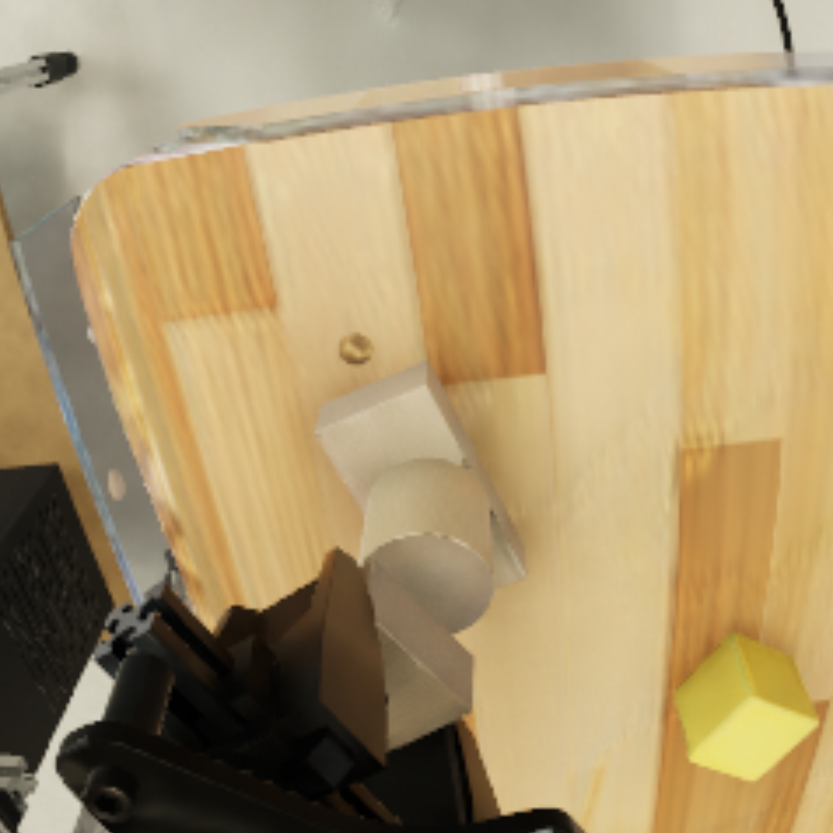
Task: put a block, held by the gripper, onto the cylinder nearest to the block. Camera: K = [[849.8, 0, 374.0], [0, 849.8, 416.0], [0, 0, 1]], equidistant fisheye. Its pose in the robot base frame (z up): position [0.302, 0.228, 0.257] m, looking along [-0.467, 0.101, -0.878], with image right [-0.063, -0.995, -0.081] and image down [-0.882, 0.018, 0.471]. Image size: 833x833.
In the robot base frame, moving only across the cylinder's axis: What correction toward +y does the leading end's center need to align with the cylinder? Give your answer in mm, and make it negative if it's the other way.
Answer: -10.4
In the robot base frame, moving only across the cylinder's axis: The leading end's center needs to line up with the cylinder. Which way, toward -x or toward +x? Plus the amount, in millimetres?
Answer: -x, 4.3 mm
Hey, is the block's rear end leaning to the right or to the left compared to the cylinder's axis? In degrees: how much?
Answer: left, 2°
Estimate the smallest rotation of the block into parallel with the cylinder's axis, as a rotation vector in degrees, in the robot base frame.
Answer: [2, 0, 0]
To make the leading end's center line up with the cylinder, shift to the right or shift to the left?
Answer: right
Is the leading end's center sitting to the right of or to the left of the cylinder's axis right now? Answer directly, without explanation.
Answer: left
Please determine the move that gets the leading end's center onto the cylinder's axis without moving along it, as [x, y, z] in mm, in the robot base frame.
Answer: [-4.3, -10.4, 0.0]
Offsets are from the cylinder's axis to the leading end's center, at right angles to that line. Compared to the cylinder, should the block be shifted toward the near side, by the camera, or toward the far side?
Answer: Toward the far side, 3.0 mm.
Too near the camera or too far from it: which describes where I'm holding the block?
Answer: Too near the camera.
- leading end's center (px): (364, 644)
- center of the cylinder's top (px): (424, 589)
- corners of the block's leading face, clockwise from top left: (253, 629), (374, 556), (477, 657), (356, 718)
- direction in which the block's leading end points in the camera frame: [0.11, -0.47, 0.88]
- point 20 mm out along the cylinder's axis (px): (420, 655)
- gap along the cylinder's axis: 21.6 mm
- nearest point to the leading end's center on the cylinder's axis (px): (420, 661)
